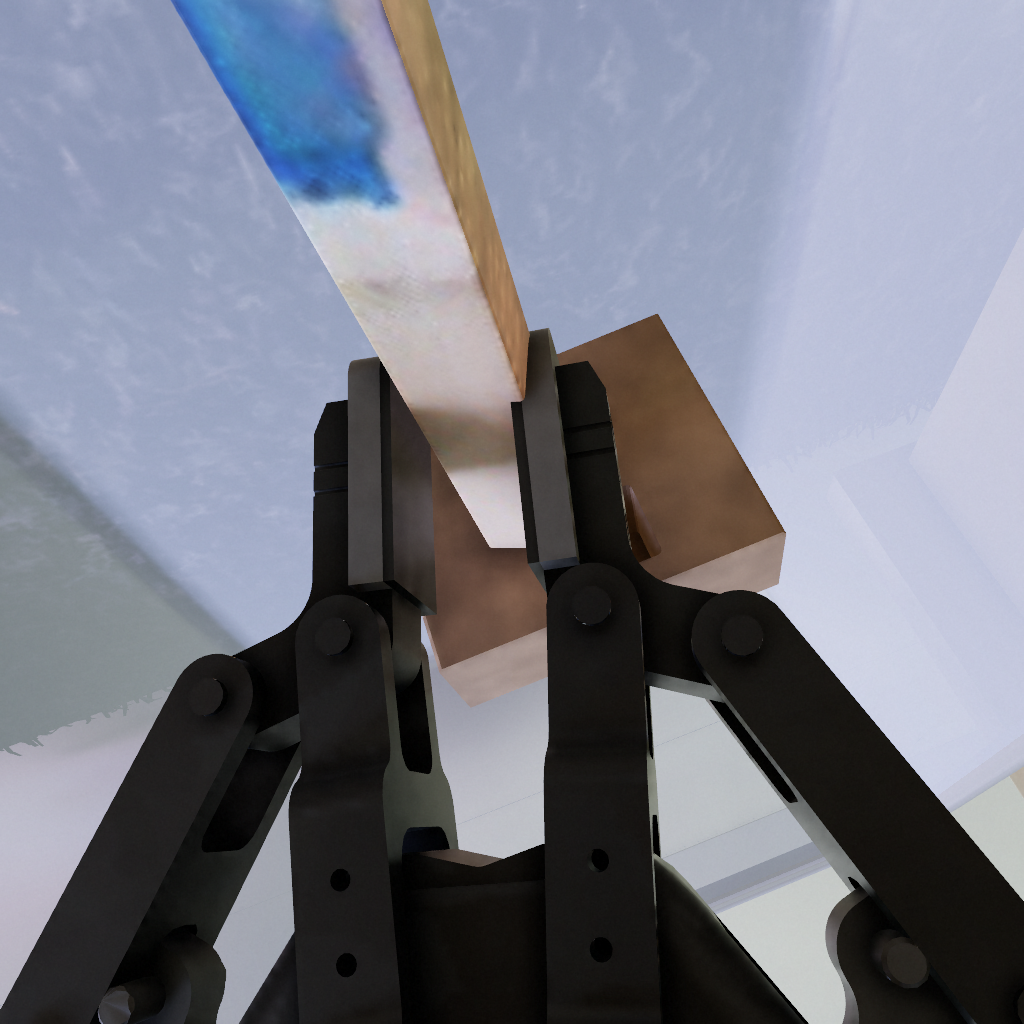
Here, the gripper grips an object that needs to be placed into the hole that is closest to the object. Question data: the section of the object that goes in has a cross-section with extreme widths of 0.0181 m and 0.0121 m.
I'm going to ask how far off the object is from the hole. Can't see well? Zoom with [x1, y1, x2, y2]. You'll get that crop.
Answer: [400, 280, 780, 660]
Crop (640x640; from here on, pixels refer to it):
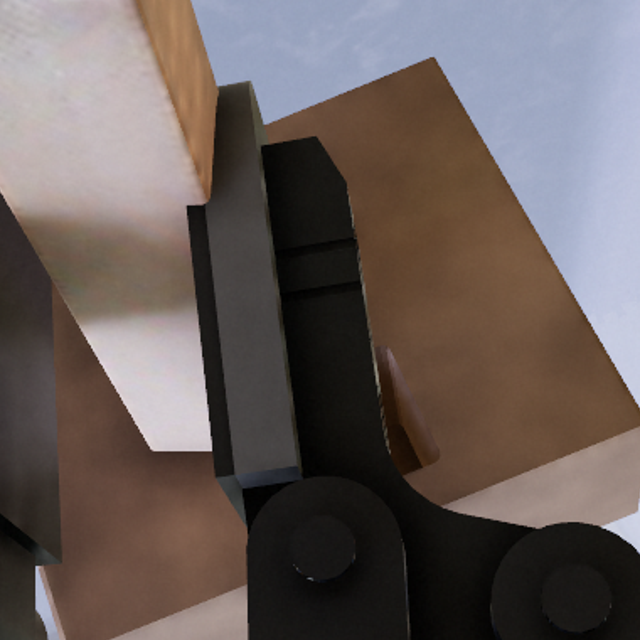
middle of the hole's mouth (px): [324, 435]
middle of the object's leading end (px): [227, 407]
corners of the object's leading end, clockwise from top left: [159, 364], [303, 362], [298, 453], [150, 453]
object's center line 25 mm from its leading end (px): [186, 311]
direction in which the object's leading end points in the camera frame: [0.20, 0.42, 0.89]
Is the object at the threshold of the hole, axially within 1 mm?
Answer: no
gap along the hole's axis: 3.4 mm
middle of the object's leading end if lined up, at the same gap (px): [321, 423]
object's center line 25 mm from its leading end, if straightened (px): [185, 301]
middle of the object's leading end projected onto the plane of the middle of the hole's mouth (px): [232, 420]
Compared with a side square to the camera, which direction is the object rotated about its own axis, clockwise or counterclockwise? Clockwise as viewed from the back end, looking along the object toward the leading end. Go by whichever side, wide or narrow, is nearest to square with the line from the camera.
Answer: clockwise
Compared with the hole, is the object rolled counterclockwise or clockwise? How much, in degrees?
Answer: 24° clockwise
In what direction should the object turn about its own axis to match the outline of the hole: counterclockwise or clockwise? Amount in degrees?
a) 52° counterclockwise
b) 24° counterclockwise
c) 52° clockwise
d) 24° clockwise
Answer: b
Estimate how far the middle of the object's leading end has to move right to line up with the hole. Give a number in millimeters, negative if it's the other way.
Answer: 10.1
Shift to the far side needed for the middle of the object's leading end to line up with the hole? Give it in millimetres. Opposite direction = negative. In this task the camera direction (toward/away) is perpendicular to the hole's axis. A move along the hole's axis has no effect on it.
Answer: -6.1
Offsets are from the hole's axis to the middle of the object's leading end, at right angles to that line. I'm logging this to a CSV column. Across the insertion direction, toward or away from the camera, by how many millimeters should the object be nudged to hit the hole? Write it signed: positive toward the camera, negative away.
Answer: 6.1
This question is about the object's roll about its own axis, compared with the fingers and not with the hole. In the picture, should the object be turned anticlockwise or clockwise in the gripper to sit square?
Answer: anticlockwise
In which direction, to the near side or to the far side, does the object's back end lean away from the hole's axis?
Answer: near side
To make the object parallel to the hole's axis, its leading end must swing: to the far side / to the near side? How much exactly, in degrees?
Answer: 3° to the near side
